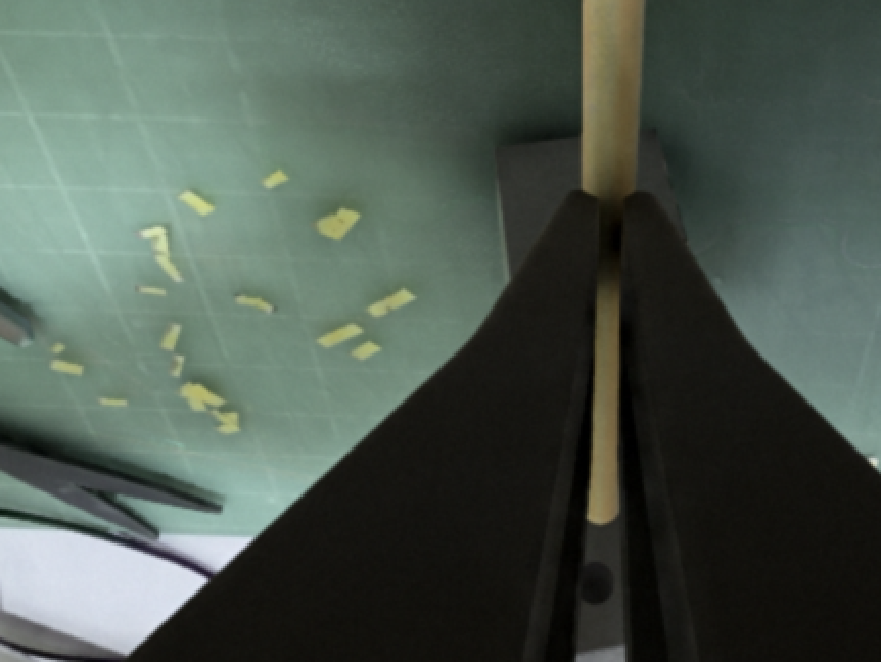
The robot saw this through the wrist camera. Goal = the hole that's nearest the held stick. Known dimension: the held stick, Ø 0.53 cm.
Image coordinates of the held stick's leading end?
(600, 505)
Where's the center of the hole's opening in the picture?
(595, 582)
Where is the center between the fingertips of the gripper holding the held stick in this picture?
(609, 238)
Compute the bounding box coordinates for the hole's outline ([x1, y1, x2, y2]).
[574, 561, 615, 604]
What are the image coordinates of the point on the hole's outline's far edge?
(595, 561)
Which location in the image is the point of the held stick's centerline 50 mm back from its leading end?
(606, 285)
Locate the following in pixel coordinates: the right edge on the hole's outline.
(615, 582)
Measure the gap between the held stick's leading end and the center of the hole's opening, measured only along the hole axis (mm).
29.2 mm
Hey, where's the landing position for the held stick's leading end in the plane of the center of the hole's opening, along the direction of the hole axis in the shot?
(598, 596)
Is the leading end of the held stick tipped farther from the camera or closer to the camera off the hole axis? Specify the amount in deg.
0°
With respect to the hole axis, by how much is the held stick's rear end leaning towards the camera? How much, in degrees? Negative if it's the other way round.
0
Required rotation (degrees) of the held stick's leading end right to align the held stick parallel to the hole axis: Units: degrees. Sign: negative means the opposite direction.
0
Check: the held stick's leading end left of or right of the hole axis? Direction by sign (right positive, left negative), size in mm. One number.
0.6
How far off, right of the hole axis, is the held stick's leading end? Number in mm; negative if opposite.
0.6
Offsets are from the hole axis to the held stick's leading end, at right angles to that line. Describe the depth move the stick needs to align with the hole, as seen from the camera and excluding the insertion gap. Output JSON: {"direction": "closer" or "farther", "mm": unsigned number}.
{"direction": "farther", "mm": 1.9}
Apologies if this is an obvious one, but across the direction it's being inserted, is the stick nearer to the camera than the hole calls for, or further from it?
nearer
